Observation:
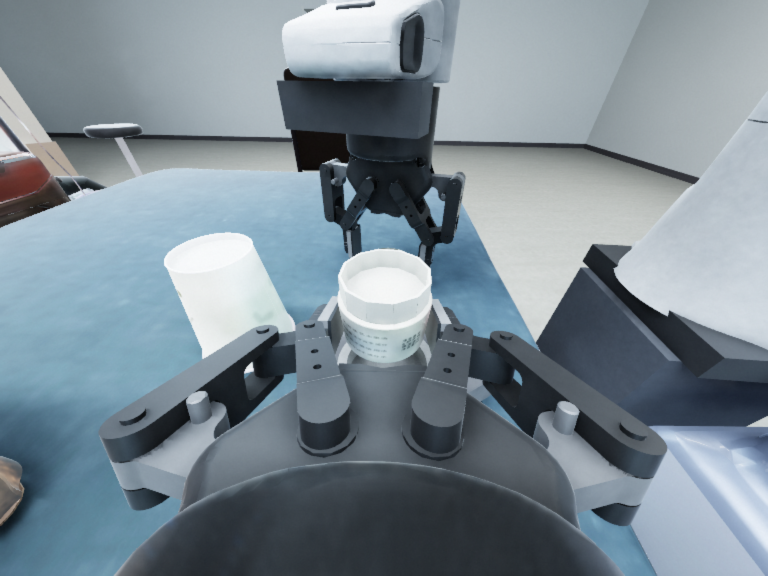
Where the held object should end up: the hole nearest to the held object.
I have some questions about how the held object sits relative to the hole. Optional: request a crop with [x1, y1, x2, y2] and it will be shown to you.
[280, 250, 510, 480]
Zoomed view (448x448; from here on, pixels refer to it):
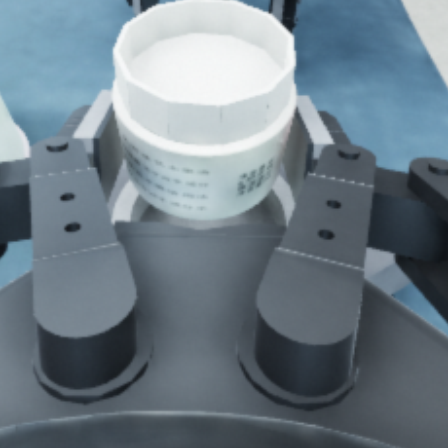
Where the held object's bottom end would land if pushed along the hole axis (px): (202, 207)
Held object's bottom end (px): (203, 156)
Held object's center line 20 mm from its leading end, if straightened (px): (204, 110)
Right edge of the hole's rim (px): (286, 220)

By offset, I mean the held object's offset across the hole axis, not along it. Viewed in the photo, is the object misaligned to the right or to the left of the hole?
Left

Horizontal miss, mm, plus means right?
-2.2 mm
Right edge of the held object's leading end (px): (279, 159)
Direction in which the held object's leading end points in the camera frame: [-0.01, 0.78, 0.63]

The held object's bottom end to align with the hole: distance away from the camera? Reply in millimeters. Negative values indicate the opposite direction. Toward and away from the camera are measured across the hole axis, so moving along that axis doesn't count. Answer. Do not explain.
-4.3
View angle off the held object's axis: 41.4°
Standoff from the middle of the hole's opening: 26.1 mm
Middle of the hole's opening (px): (208, 217)
